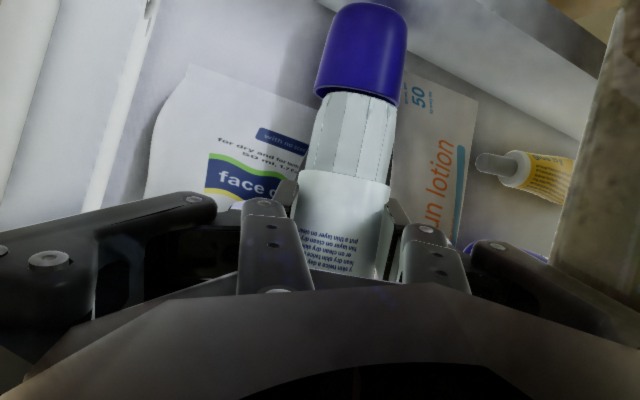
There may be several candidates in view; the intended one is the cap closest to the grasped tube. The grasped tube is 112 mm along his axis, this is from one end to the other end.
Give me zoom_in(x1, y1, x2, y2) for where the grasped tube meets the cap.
zoom_in(170, 0, 510, 340)
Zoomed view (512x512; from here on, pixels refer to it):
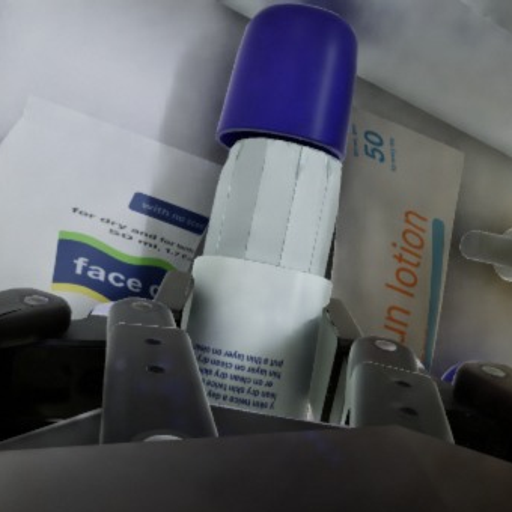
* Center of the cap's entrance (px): (279, 149)
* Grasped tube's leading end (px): (284, 159)
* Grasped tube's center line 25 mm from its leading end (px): (265, 252)
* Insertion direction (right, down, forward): [0.20, -0.98, -0.05]
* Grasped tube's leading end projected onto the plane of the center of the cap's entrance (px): (287, 144)

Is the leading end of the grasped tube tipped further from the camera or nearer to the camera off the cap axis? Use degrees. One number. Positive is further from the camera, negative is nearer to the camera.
5

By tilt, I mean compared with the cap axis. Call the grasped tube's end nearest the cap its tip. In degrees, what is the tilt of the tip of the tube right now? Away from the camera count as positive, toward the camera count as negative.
+5°

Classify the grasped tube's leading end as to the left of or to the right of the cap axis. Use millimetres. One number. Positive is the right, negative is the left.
1.9

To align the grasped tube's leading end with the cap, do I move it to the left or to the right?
Left

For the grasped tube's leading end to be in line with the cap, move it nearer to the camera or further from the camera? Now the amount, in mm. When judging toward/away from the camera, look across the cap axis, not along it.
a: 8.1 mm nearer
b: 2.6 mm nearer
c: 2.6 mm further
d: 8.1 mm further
d

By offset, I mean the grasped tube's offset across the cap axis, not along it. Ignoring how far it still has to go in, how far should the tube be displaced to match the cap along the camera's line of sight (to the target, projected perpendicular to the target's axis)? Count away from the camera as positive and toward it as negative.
+8.1 mm
